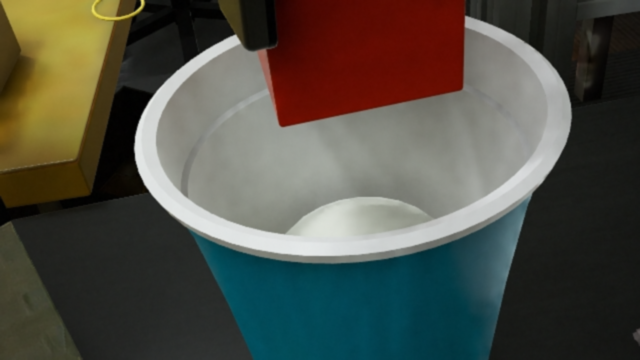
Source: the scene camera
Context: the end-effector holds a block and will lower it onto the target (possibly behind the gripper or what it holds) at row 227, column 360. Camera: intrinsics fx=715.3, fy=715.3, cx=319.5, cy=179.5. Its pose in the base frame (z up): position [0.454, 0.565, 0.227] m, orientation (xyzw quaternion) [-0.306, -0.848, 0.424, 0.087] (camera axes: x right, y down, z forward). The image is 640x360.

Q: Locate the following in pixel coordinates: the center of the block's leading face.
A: (350, 65)
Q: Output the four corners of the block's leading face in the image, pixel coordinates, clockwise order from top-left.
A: (254, 43), (407, 13), (464, 91), (280, 129)
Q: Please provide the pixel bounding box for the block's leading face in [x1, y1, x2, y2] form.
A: [254, 13, 464, 129]
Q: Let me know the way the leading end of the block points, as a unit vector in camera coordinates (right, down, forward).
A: [0.11, 0.78, 0.62]
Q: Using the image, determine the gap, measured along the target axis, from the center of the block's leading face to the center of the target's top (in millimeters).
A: 41.3 mm
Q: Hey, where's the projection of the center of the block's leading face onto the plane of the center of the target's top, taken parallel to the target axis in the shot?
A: (362, 190)
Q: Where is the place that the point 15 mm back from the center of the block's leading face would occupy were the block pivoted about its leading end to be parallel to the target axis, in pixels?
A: (345, 11)
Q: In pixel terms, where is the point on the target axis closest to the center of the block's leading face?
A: (346, 99)
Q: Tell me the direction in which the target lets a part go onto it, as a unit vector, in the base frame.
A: [0.00, 0.00, -1.00]
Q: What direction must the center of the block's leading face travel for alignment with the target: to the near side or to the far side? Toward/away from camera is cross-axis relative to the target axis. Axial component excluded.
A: Near side
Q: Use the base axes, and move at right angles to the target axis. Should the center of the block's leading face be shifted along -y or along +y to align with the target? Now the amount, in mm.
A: +y, 11.6 mm
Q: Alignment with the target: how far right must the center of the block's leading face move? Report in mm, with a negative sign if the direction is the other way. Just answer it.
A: -1.8
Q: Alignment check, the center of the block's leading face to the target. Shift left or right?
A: Left
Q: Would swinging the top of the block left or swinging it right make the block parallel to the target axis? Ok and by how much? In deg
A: 0°
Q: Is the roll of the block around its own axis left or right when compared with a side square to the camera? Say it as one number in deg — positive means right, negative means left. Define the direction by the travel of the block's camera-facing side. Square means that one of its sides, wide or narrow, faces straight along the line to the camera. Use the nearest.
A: +11
